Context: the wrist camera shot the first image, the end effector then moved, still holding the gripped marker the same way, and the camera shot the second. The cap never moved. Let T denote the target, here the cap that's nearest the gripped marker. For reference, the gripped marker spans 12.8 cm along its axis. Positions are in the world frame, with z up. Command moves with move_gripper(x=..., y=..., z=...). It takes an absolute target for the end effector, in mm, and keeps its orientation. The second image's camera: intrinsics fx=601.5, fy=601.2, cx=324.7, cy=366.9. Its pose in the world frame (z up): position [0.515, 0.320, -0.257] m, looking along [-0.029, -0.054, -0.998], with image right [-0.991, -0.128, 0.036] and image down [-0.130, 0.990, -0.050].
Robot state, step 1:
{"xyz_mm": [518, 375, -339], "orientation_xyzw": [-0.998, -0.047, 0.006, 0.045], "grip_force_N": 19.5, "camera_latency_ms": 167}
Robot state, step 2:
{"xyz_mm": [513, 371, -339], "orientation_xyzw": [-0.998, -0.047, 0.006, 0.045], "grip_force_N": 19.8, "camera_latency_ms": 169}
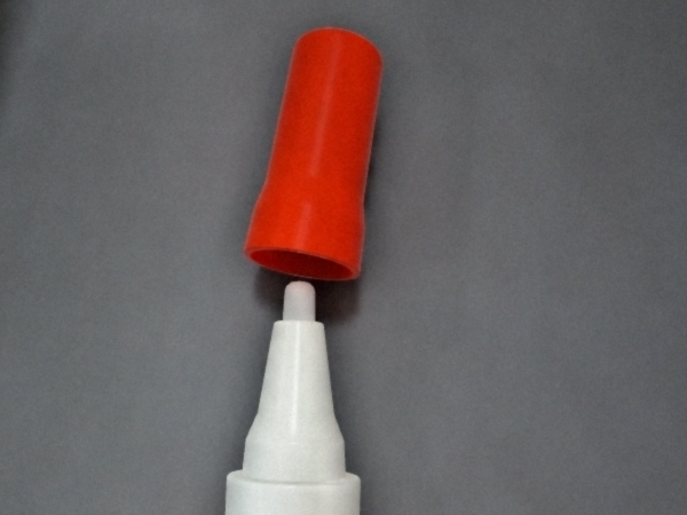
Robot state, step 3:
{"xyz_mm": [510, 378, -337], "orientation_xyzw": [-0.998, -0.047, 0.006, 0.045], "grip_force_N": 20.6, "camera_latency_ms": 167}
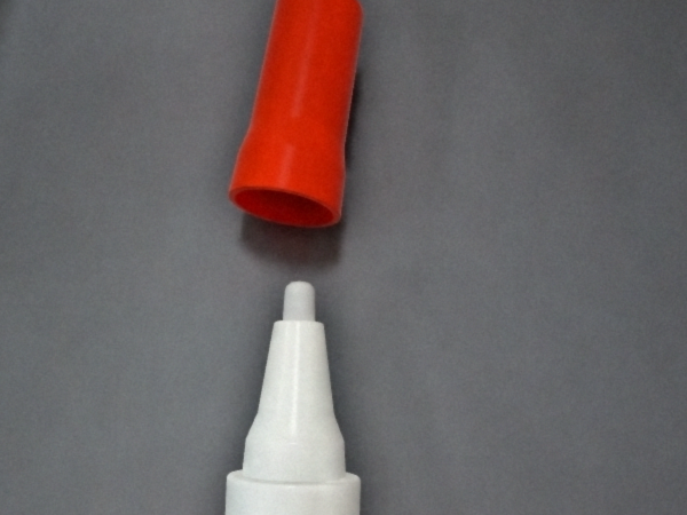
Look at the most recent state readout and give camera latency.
167 ms
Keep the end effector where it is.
move_gripper(x=510, y=378, z=-337)
